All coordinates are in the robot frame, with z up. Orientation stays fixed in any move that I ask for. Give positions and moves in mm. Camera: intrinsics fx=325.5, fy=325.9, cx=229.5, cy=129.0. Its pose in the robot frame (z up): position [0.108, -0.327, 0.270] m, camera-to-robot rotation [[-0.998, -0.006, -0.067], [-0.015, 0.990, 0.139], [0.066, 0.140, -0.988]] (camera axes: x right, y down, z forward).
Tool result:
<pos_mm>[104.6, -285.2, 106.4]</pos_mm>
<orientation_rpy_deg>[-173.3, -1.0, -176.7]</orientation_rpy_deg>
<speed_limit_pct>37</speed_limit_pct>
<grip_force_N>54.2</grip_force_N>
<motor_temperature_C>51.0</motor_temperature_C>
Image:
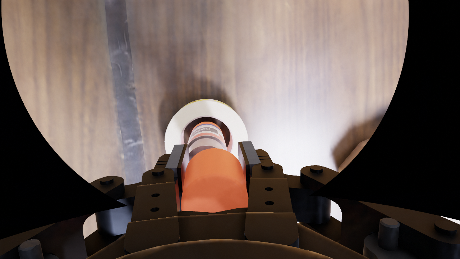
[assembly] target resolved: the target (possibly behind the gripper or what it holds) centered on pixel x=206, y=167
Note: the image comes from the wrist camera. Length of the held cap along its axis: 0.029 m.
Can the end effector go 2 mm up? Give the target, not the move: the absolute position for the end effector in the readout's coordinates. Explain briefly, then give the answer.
Now at [104.6, -285.2, 106.4]
Move by [0.0, 0.0, 2.0]
x: 104.6 + 0.0 = 104.6
y: -285.2 + 0.0 = -285.2
z: 106.4 + 2.0 = 108.4
Answer: [104.6, -285.2, 108.4]

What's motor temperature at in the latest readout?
51.0 C

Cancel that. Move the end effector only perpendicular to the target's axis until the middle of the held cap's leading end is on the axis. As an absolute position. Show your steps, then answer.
Now at [104.6, -285.2, 106.4]
Move by [4.0, 2.2, 0.0]
x: 104.6 + 4.0 = 108.6
y: -285.2 + 2.2 = -283.0
z: 106.4 + 0.0 = 106.4
Answer: [108.6, -283.0, 106.4]
